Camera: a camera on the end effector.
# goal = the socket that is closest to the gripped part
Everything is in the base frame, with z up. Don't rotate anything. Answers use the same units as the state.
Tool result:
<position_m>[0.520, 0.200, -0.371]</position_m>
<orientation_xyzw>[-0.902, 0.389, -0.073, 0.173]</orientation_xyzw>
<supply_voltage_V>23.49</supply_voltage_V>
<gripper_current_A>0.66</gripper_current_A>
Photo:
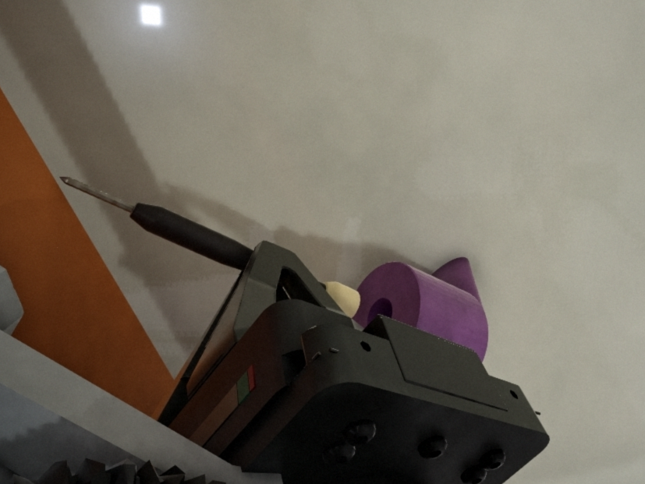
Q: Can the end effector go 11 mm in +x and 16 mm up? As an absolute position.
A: [0.531, 0.200, -0.355]
